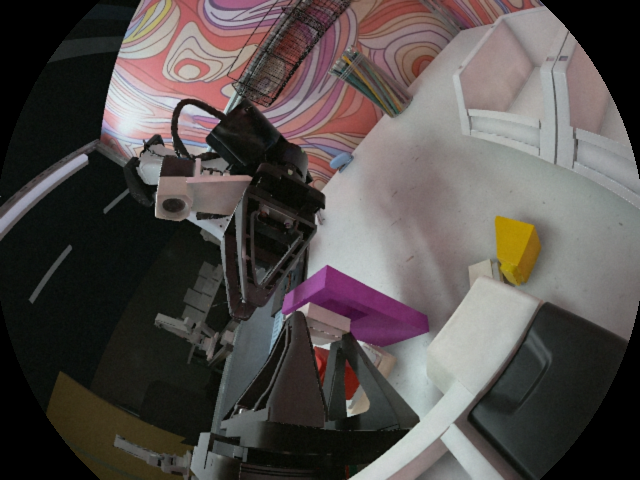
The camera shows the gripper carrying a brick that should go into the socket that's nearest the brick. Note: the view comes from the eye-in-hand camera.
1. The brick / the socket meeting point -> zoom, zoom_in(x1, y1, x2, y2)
zoom_in(250, 250, 400, 400)
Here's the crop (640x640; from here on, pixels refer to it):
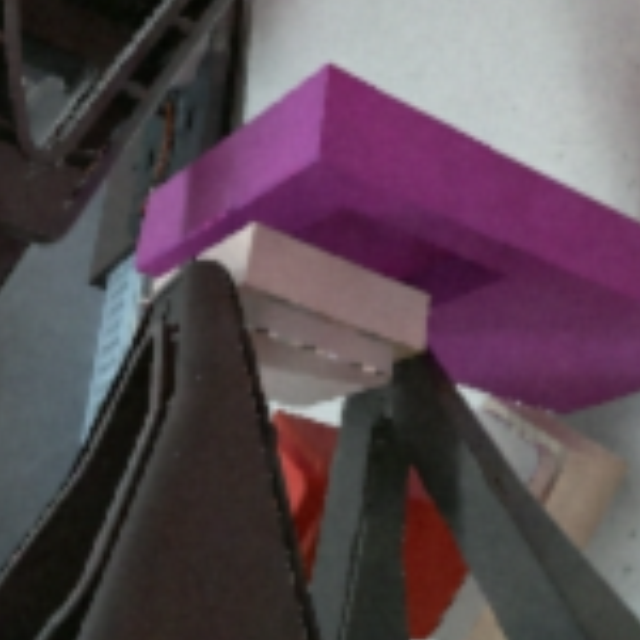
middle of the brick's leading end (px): (287, 289)
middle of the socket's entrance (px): (363, 275)
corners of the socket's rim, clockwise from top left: (223, 271), (344, 205), (509, 275), (378, 329)
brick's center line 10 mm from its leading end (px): (277, 347)
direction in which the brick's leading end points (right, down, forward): [0.14, -0.71, 0.69]
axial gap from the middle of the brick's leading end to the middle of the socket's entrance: 4.7 mm
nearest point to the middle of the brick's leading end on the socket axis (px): (361, 302)
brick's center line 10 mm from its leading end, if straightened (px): (279, 347)
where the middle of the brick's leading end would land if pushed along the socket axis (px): (291, 262)
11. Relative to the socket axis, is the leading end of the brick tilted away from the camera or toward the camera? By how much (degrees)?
away, 0.1 degrees
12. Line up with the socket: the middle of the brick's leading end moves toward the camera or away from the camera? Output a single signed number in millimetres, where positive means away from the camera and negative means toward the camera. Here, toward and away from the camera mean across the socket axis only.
2.1
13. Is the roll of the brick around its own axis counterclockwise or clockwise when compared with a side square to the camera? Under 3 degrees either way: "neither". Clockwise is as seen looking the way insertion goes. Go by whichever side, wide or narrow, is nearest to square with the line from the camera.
clockwise
